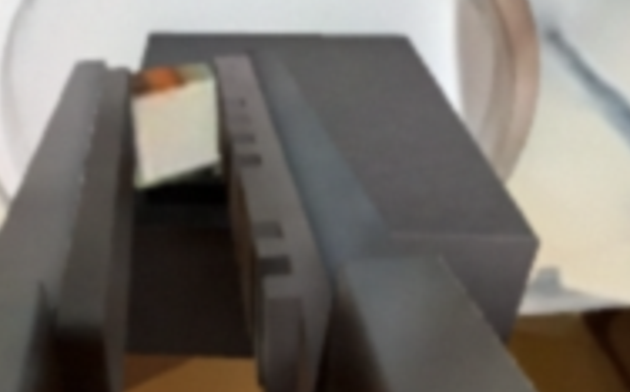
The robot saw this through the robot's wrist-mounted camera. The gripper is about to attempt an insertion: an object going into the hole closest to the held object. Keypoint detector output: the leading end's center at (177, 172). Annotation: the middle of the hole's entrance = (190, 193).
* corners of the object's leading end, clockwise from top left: (129, 171), (215, 157), (225, 173), (137, 188)
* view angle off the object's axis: 56°
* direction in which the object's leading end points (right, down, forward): [0.01, 0.88, 0.48]
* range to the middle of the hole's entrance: 8.8 cm
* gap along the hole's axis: 4 mm
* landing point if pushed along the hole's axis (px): (177, 195)
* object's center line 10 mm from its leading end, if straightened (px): (176, 104)
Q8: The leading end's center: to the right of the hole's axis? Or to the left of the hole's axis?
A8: left
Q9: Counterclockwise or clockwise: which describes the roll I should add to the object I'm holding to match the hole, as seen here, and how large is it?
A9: Clockwise, 20°.
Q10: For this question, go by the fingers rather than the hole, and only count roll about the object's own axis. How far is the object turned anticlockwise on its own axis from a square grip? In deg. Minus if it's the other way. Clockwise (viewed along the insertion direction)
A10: 15
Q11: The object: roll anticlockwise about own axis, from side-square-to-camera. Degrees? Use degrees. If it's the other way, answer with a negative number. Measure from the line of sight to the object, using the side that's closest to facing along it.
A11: 16
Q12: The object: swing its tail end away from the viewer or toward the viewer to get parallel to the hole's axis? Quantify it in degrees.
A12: 0°
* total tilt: 1°
